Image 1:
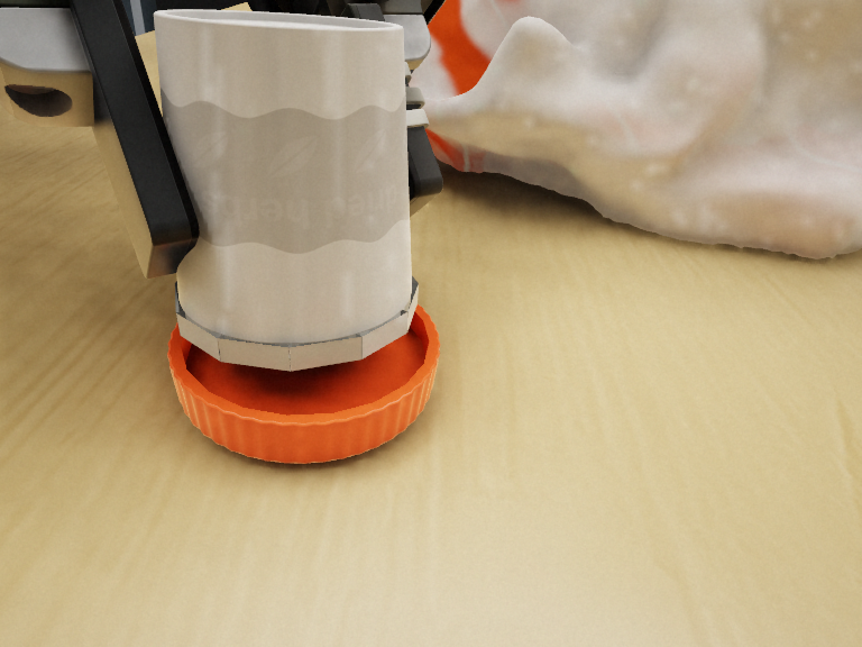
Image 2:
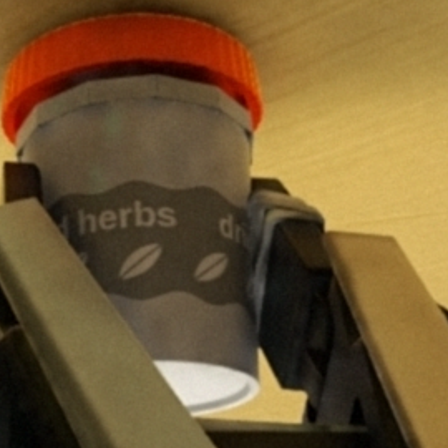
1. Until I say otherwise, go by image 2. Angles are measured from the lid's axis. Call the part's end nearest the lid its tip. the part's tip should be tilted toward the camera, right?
yes

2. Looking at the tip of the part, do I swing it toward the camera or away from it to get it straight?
Toward

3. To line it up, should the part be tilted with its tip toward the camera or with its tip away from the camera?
Tilt it 4° with its tip toward the camera.

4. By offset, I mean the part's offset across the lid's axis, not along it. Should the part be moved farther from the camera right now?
Yes
